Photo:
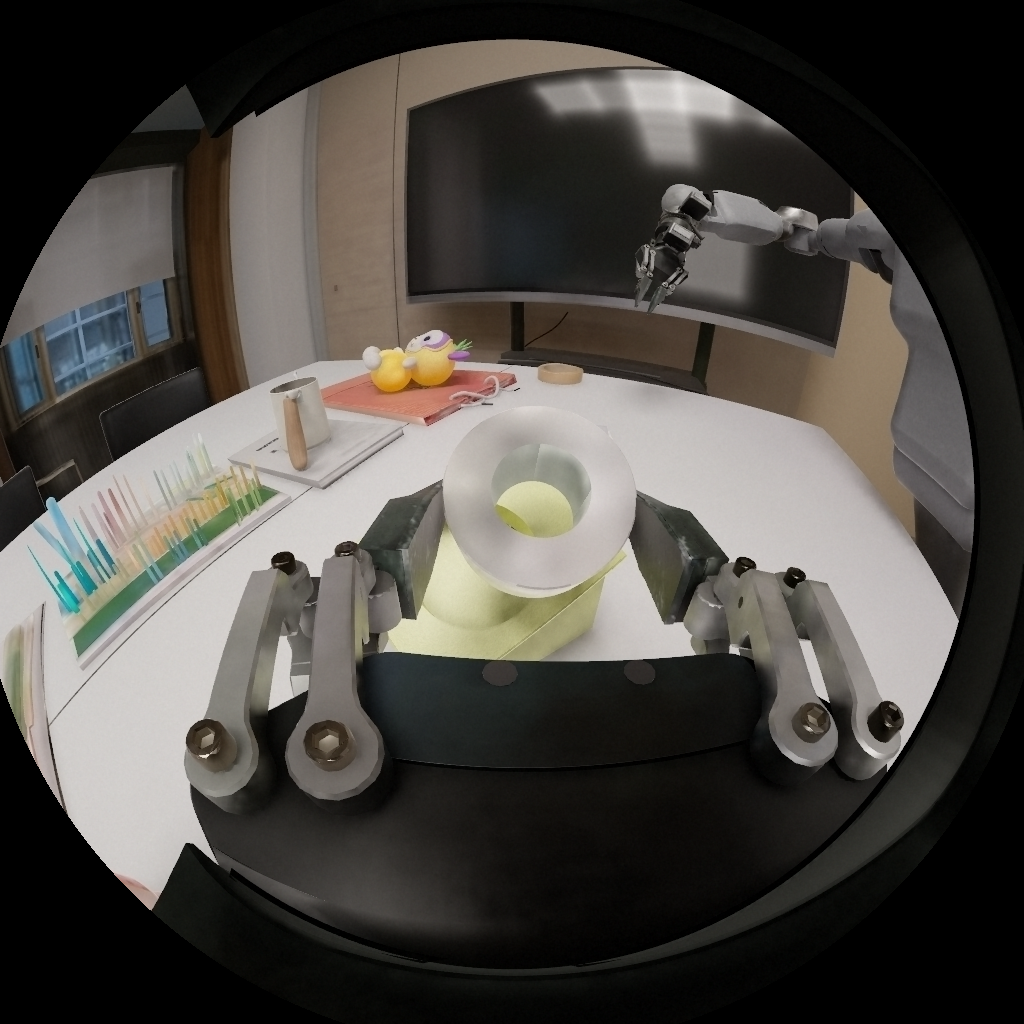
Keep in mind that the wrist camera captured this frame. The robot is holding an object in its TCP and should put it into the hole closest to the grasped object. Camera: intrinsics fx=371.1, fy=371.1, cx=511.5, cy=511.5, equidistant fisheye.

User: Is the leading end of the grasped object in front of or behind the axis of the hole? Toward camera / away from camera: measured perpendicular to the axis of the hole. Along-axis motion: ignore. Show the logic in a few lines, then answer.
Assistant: Leading end at [533, 518], hole at [473, 561]
Gap along the axis ≈ 34.2 mm
Pushed straight in, it lands at [526, 545]
Its miss has a component of 17.8 px away from the viewer
Scale that way ≈ 2.0 px/mm
Offset = 17.8 / 2.0 = 8.9 mm
Answer: Behind
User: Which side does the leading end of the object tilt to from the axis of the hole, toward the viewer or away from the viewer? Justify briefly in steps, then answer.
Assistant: Leading end at [533, 518]
30 mm back along its center line: [540, 491]
If it were straight, that would be at [541, 482]
The difference has a component of 8.4 px toward the viewer
At about 2.77 px/mm, that's 8.4 / 2.77 = 3.0 mm
Its tail end leans asin(3.0 / 30) = 6° that way, so its leading end points away from the viewer
Answer: Away
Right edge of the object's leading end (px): [610, 520]
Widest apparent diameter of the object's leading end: 156 px
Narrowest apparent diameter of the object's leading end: 149 px
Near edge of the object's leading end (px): [532, 598]
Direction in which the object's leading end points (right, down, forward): [-0.03, 0.30, 0.95]
